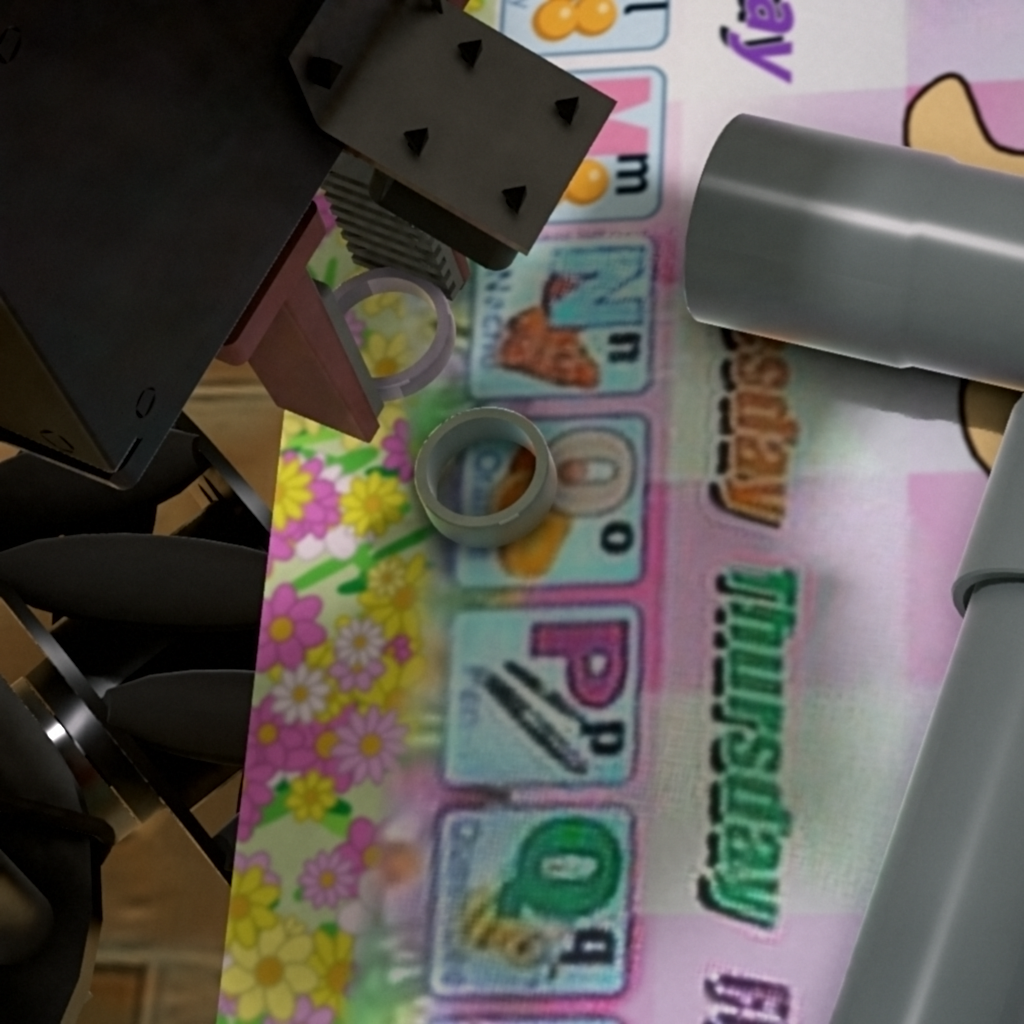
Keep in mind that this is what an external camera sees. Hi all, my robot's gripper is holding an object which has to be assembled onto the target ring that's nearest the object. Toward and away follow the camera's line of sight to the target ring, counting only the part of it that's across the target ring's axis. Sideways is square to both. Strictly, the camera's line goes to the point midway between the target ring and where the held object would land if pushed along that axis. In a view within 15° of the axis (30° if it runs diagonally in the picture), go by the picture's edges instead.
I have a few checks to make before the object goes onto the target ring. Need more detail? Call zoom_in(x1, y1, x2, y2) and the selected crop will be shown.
zoom_in(250, 180, 650, 580)
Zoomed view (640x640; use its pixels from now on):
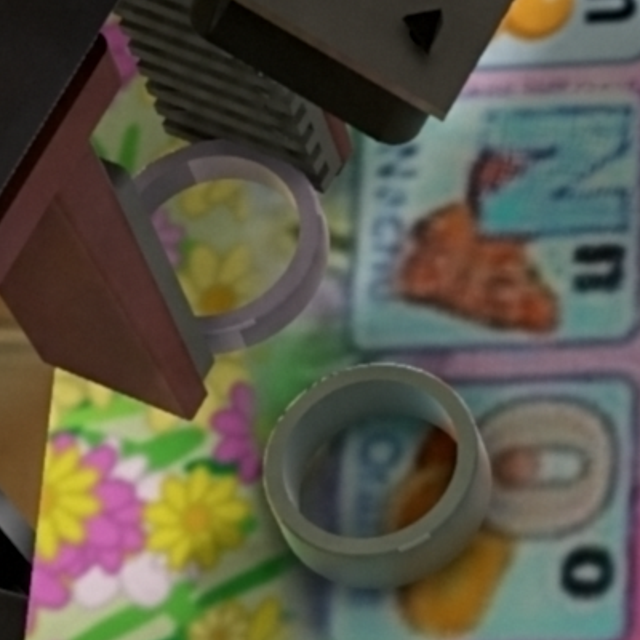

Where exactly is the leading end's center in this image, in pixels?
[219, 258]

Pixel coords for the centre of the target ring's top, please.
[370, 458]

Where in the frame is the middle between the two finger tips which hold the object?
[196, 249]

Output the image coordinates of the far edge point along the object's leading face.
[181, 171]

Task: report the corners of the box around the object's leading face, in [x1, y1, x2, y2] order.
[110, 160, 329, 357]

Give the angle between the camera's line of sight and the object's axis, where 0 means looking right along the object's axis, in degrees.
33

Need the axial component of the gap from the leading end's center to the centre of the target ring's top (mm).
31.4

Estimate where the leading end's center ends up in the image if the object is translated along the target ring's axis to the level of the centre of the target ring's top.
[282, 396]

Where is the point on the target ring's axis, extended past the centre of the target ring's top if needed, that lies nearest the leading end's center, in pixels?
[310, 321]

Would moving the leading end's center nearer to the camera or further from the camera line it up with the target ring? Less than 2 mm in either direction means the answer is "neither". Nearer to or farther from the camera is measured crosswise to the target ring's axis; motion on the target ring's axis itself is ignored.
Nearer

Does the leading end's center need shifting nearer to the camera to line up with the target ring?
Yes

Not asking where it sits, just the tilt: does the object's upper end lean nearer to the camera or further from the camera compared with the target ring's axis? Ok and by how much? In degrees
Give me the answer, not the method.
0°

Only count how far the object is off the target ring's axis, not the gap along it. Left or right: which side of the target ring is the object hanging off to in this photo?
left

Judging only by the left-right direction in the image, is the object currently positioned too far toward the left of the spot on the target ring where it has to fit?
Yes
